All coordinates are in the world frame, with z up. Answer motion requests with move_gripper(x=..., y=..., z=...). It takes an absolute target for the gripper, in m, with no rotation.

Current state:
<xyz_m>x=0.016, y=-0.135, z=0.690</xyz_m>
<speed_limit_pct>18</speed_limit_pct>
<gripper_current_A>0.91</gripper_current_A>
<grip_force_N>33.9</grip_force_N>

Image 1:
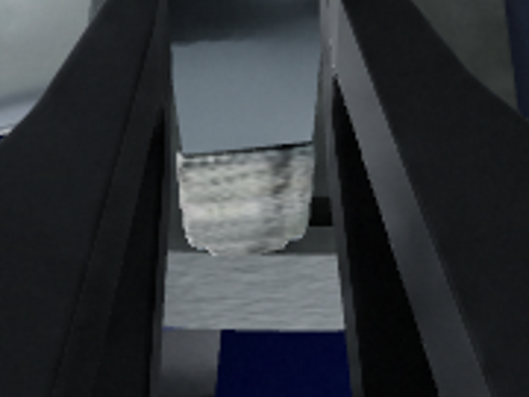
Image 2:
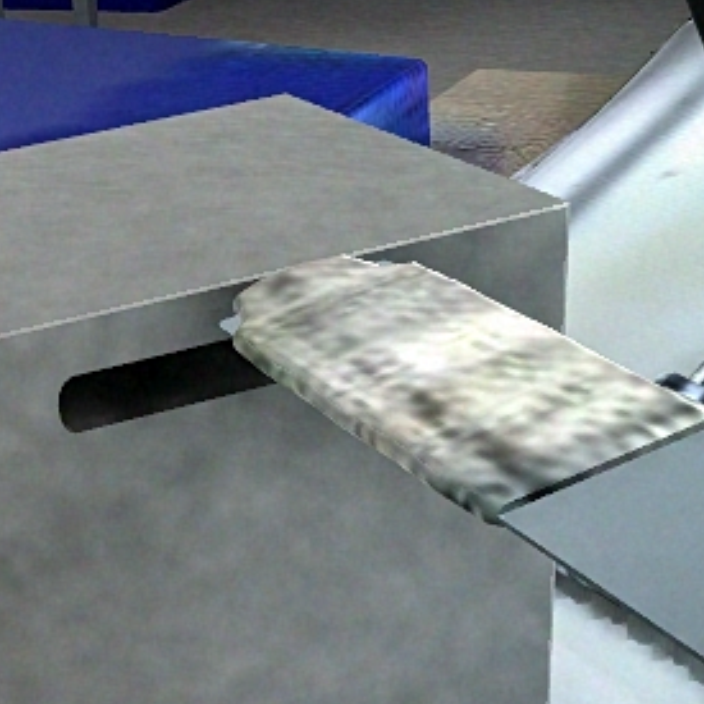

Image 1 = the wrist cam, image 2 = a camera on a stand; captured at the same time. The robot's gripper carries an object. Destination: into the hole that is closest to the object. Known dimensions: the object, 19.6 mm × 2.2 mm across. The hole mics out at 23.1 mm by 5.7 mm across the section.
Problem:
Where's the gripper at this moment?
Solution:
x=0.016, y=-0.135, z=0.690
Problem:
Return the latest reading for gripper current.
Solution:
0.91 A
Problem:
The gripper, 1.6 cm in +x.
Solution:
move_gripper(x=0.032, y=-0.135, z=0.690)
